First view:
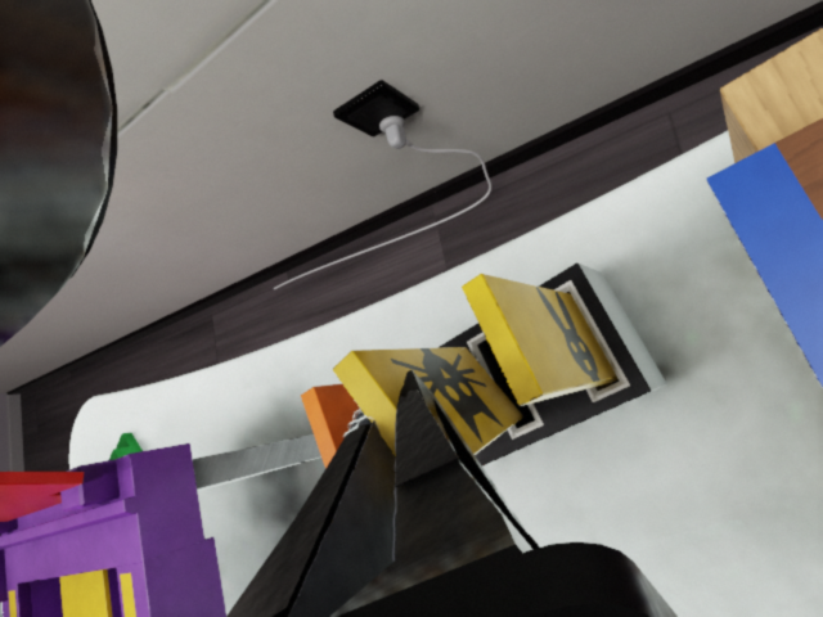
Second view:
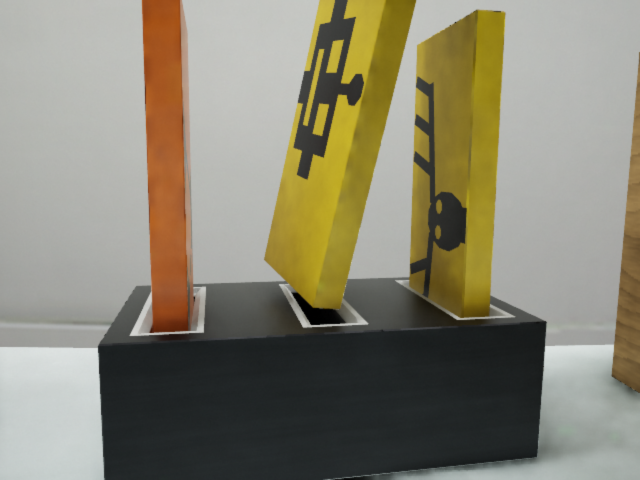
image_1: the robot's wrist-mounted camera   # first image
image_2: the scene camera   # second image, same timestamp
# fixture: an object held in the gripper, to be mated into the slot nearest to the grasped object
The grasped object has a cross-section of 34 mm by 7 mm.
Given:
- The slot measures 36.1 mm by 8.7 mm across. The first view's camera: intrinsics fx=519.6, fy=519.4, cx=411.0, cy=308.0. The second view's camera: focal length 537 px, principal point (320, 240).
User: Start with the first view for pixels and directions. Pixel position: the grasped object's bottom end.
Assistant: (487, 386)
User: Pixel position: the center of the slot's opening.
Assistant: (503, 381)
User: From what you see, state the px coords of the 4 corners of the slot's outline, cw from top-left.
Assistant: (471, 344), (492, 331), (537, 422), (514, 433)
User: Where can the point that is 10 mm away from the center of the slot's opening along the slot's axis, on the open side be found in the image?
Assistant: (491, 383)
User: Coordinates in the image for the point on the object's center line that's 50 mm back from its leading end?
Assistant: (446, 399)
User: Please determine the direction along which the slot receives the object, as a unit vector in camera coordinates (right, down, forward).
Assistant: [0.57, 0.05, 0.82]
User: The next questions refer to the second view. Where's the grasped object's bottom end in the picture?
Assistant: (298, 282)
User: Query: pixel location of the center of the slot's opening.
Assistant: (317, 301)
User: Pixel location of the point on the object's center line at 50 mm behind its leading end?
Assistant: (345, 74)
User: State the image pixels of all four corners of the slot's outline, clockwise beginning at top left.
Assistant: (285, 285), (322, 284), (358, 322), (310, 324)
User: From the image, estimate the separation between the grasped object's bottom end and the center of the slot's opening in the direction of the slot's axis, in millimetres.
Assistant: 4.7 mm
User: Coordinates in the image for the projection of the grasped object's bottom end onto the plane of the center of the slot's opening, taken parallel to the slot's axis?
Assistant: (297, 301)
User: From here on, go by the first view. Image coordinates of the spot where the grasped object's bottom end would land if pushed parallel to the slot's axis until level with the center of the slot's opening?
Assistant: (492, 385)
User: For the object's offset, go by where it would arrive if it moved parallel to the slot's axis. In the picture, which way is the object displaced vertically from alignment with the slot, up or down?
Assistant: Down
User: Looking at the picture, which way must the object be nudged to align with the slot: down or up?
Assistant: Up
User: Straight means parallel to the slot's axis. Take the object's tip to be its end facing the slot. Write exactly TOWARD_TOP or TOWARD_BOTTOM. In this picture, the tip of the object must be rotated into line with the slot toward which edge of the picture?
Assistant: TOWARD_BOTTOM
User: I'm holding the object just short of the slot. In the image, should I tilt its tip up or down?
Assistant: Down
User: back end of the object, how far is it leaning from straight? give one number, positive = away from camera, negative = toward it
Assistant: -13°
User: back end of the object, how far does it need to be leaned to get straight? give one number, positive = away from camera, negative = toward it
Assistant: +13°
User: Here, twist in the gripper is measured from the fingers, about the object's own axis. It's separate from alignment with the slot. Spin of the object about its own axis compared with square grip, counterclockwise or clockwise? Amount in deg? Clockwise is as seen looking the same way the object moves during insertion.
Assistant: counterclockwise, 13 degrees
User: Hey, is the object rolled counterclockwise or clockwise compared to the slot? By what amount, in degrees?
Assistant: counterclockwise, 13 degrees
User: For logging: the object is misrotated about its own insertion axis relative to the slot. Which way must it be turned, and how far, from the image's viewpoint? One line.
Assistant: clockwise 13 degrees
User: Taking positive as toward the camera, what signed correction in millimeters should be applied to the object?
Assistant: +4.7 mm
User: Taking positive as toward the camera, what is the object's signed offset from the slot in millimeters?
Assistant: -4.7 mm
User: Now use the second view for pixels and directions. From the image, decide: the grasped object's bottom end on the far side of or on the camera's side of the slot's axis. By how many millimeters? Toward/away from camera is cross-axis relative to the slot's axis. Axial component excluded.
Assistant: camera's side, 0.3 mm
